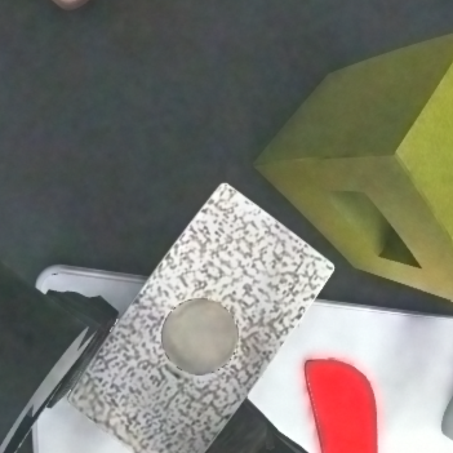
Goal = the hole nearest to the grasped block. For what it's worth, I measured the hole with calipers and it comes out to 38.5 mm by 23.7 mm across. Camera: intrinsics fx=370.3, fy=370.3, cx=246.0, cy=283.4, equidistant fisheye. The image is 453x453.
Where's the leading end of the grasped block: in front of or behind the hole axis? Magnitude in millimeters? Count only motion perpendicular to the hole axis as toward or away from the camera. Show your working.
Leading end at (270, 230), hole at (372, 229)
Gap along the axis ≈ 24.6 mm
Pushed straight in, it lands at (319, 166)
Its miss has a component of 20.4 px toward the viewer
Scale that way ≈ 1.2 px/mm
Offset = 20.4 / 1.2 = 17.0 mm
=> In front, 17.0 mm
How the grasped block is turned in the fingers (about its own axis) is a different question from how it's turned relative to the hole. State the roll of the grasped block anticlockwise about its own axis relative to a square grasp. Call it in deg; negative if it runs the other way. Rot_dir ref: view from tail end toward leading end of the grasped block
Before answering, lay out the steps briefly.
Across its leading end, its midline runs from (218, 191) to (321, 268)
Square in the fingers, that would run from (220, 188) to (316, 268)
So it's rolled about 10° anticlockwise
=> 10
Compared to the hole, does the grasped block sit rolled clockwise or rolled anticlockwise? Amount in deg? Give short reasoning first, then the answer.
Across its leading end, its midline runs from (218, 191) to (321, 268)
Matched to the hole, that would run from (223, 187) to (310, 267)
So it's rolled about 19° anticlockwise
=> Anticlockwise, 19°
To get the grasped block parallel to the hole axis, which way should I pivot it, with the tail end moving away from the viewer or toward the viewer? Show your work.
If it were straight, the grasped block would be seen about 78° from end-on
It's seen about 74° from end-on
Its tail end leans 78 - 74 = 4° toward the viewer, so its leading end points away from the viewer
=> Away
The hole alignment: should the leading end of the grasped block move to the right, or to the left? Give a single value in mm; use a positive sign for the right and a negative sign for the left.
25.2
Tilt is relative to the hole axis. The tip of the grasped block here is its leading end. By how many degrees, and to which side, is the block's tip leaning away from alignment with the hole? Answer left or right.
2 degrees, left
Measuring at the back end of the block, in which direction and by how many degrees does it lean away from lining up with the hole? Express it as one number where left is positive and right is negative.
-2°
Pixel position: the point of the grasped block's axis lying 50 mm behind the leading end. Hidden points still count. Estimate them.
(167, 379)
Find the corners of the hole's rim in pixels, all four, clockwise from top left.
(318, 189), (365, 192), (423, 269), (377, 256)
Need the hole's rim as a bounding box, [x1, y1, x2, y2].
[318, 189, 423, 269]
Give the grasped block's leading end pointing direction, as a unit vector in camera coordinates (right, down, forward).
[0.56, -0.82, 0.13]
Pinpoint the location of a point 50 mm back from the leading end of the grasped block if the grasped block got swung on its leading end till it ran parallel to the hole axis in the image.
(165, 373)
